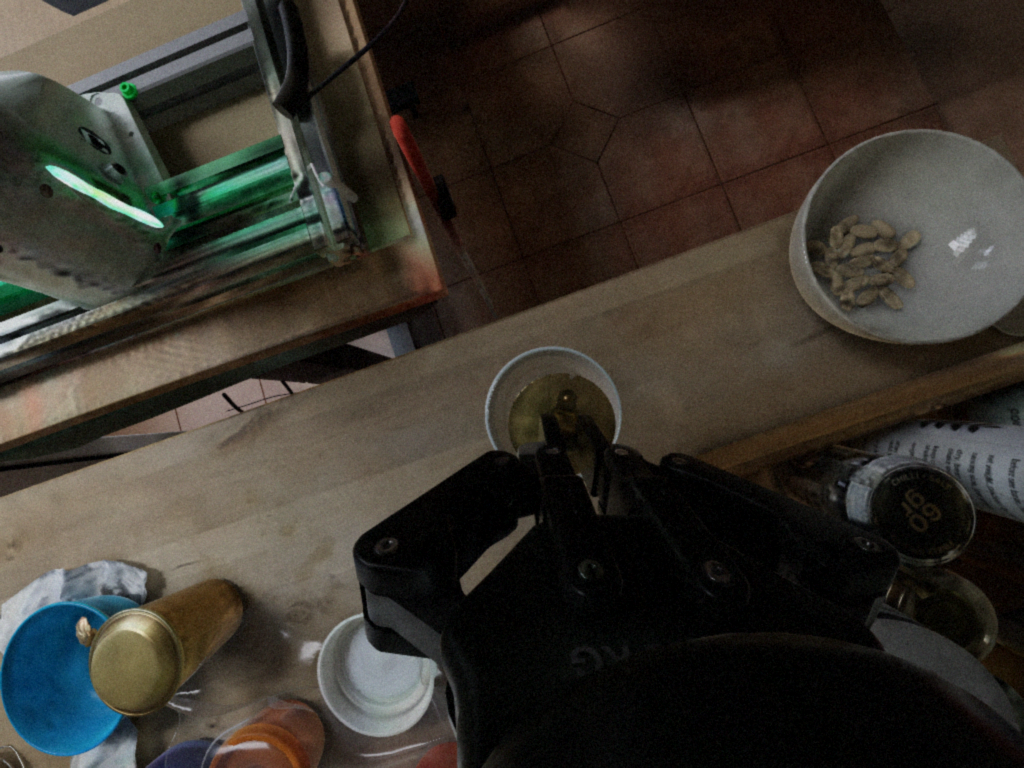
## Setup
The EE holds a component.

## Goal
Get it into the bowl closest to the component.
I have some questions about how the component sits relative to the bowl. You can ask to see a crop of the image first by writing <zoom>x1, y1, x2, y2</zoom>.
<zoom>430, 270, 680, 520</zoom>
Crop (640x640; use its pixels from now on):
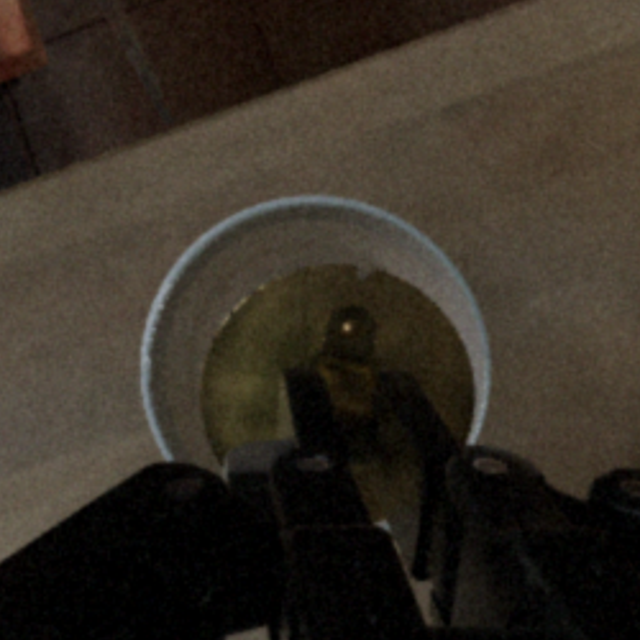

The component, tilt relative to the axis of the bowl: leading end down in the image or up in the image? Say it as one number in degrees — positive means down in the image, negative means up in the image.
-12

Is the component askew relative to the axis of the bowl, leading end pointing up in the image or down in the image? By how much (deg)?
Up, 12°

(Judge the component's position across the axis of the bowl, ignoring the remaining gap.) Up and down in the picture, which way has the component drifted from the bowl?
Down

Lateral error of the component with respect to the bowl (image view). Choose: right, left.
Right
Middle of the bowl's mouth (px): [314, 370]
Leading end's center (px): [335, 397]
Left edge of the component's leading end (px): [200, 397]
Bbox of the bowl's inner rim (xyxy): [151, 207, 483, 538]
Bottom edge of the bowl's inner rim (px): [315, 539]
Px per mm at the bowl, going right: 4.0
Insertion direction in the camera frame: [0.09, 0.06, 0.99]
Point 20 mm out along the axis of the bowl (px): [316, 373]

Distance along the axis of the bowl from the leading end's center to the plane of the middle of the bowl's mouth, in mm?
Unclear when looking along the axis: roughly 9 to 33 mm. A side view would help.
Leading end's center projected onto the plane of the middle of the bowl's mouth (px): [330, 390]
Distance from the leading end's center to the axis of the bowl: 6 mm
